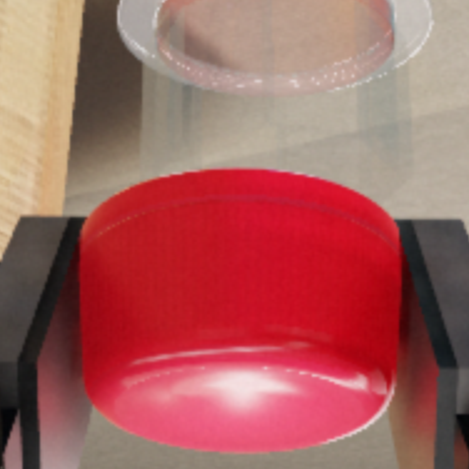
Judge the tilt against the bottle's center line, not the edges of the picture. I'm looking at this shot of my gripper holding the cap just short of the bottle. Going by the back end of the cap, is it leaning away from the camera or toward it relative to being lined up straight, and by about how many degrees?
Toward the camera, 5°
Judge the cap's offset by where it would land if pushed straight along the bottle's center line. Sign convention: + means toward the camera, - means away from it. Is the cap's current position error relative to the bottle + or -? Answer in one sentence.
The error is -.
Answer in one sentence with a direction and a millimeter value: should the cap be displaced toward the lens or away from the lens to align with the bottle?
It should be displaced 6.9 mm toward the lens.
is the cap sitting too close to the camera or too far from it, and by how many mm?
too far from the camera, 6.9 mm
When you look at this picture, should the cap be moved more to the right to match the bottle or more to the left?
right
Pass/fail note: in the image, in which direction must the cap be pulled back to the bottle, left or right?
Right
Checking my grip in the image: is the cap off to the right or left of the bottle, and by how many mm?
Left, 3.5 mm
